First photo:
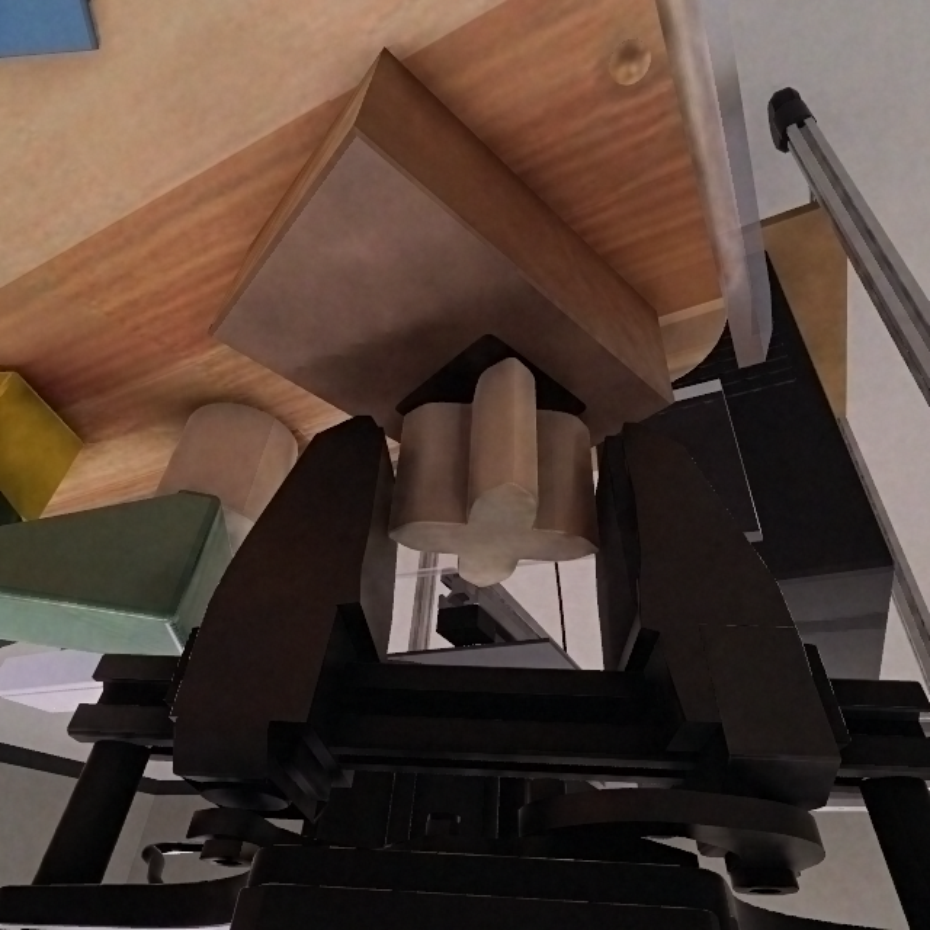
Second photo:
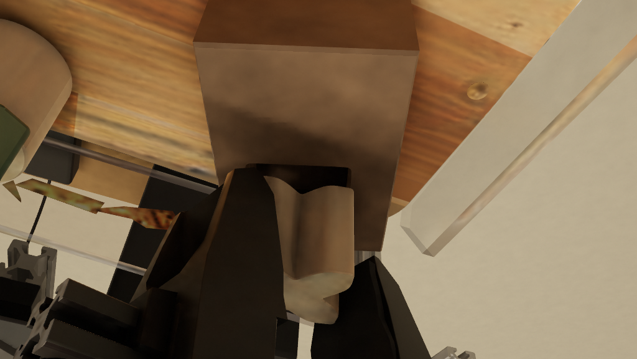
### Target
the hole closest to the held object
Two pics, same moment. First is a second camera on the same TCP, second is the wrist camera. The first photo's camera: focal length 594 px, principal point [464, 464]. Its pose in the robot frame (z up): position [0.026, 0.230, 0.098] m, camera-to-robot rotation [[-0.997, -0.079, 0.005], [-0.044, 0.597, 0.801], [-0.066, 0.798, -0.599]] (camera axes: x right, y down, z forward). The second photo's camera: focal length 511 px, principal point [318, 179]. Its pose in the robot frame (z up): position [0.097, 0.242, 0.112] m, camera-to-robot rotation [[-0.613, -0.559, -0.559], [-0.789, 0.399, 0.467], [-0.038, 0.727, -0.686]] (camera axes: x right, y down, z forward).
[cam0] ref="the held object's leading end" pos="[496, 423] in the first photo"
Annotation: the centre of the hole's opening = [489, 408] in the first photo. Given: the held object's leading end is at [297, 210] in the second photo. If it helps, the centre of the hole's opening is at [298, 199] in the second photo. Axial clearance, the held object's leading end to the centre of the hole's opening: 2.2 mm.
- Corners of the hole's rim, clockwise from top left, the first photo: [391, 408], [488, 330], [590, 407], [489, 468]
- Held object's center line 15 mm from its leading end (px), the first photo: [495, 492]
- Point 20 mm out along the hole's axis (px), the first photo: [484, 500]
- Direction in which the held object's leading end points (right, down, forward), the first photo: [0.05, -0.81, 0.58]
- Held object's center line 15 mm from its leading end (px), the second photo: [293, 260]
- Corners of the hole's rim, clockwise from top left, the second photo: [244, 162], [352, 167], [346, 231], [251, 226]
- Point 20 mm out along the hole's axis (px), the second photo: [293, 264]
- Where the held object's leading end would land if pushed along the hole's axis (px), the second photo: [298, 204]
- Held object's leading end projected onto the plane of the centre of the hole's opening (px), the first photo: [497, 414]
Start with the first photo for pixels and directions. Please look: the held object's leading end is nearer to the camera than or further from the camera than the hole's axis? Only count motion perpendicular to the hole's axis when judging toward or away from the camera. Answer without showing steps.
Further
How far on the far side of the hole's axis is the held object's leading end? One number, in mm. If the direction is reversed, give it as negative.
1.5
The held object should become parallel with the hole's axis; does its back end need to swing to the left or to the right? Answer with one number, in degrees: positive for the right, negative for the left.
-1
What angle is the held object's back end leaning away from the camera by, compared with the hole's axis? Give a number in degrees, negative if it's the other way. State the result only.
1
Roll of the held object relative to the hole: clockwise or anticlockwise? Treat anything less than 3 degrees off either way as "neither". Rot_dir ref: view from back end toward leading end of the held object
Clockwise
